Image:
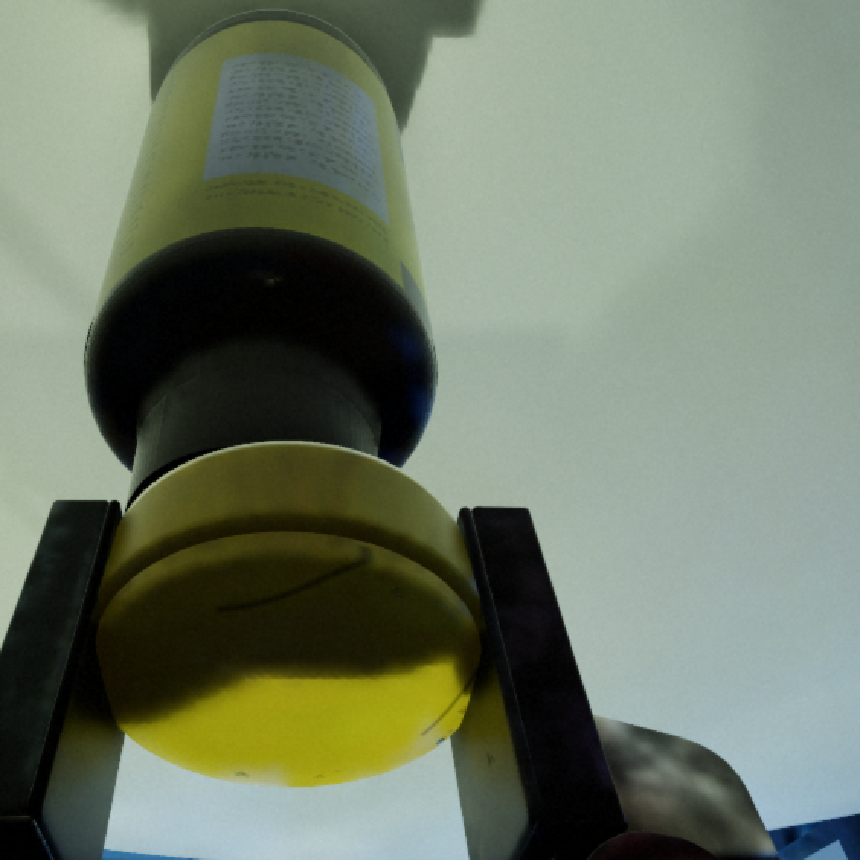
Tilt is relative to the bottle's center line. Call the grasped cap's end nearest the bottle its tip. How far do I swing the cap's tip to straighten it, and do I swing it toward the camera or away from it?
7°, toward the camera
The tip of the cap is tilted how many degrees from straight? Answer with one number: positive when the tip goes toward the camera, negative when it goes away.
-7°
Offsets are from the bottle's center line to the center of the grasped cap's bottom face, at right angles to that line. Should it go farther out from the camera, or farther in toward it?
Farther out from the camera, 2.6 mm.
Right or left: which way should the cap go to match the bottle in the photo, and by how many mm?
Left, 4.2 mm
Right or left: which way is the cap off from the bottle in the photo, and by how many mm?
Right, 4.2 mm
